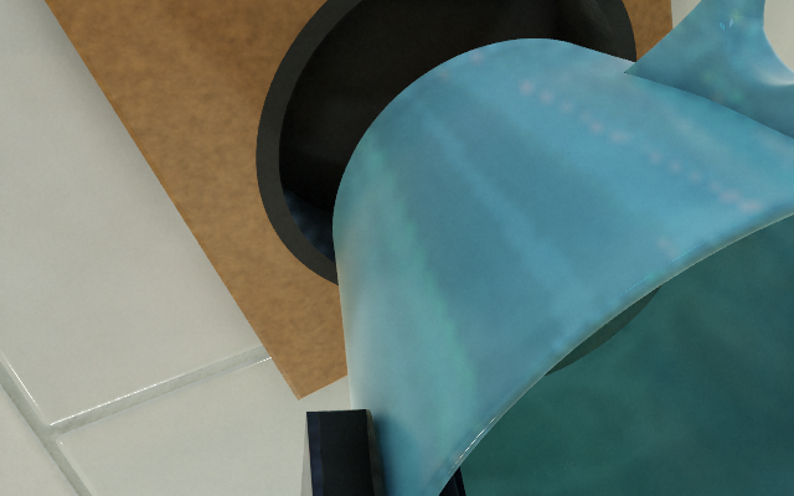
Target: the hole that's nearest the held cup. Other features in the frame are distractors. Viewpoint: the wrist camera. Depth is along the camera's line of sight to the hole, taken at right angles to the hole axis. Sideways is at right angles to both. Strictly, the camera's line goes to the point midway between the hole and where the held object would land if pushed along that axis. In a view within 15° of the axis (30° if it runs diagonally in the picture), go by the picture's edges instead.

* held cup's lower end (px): (488, 191)
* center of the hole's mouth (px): (457, 136)
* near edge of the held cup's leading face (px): (400, 86)
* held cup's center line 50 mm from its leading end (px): (640, 377)
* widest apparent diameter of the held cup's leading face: 333 px
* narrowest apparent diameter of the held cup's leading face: 243 px
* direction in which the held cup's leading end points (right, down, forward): [-0.35, -0.58, 0.74]
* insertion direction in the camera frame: [-0.36, -0.58, 0.73]
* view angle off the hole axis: 39.4°
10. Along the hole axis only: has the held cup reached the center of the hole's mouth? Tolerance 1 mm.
no
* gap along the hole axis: 17.1 mm
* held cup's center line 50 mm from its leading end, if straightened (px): (641, 379)
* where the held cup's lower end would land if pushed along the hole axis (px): (451, 145)
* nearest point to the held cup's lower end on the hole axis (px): (495, 181)
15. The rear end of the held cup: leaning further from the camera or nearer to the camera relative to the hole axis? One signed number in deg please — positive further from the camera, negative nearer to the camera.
-0.5
